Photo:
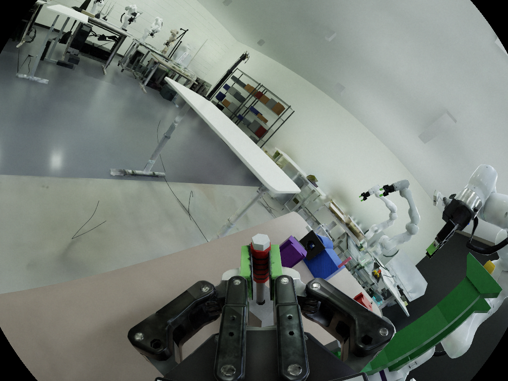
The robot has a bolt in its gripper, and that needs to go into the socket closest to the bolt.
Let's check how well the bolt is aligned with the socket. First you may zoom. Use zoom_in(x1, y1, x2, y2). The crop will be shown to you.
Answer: zoom_in(210, 240, 310, 340)
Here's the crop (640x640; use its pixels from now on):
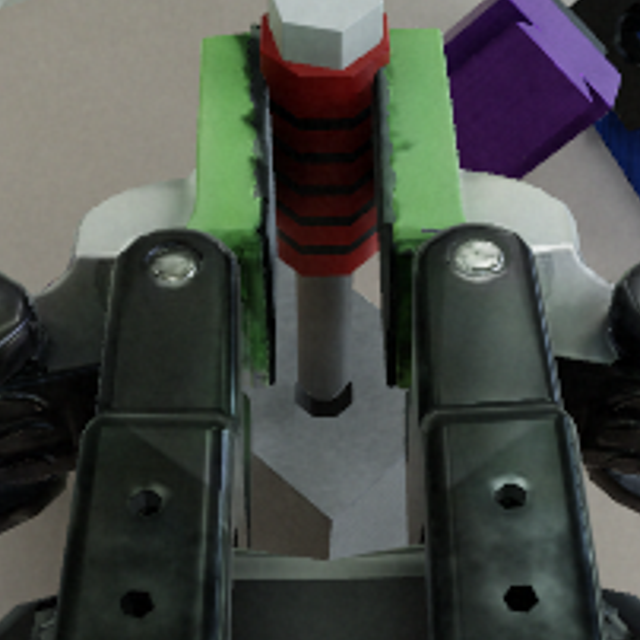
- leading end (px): (323, 389)
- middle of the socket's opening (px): (324, 393)
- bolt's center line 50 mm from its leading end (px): (324, 192)
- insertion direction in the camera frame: [0.00, 0.87, 0.48]
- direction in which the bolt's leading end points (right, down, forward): [0.02, 0.89, 0.45]

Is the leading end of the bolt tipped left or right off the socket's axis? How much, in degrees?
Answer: right, 1°

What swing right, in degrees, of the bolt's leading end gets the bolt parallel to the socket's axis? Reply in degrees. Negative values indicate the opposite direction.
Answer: -1

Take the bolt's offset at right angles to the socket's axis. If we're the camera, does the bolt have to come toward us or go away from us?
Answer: away from us

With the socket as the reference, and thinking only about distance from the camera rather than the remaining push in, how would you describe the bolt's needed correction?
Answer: Further from the camera

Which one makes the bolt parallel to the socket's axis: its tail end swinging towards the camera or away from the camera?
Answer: towards
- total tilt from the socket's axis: 3°
